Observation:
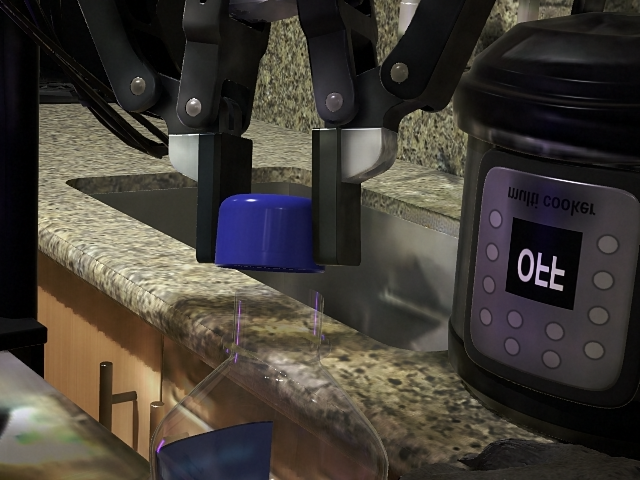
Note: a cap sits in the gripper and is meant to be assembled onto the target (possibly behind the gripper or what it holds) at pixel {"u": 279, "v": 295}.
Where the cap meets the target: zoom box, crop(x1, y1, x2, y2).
crop(140, 160, 350, 370)
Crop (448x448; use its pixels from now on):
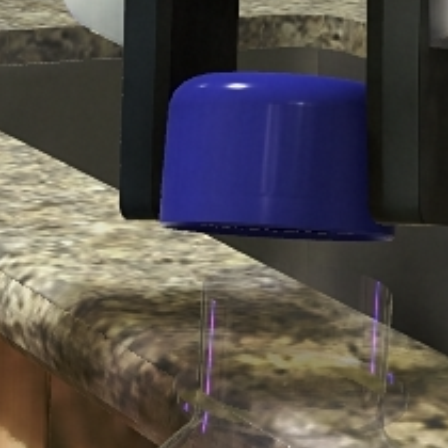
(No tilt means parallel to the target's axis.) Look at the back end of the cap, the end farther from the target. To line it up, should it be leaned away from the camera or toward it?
Toward it
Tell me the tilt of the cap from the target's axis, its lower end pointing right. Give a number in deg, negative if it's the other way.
0
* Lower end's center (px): [277, 233]
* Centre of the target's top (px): [297, 289]
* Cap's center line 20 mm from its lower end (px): [285, 83]
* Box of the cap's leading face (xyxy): [159, 224, 394, 241]
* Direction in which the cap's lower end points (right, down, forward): [-0.05, 1.00, -0.07]
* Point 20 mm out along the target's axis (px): [306, 144]
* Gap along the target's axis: 7.6 mm
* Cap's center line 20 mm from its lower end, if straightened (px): [285, 85]
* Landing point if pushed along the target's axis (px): [274, 288]
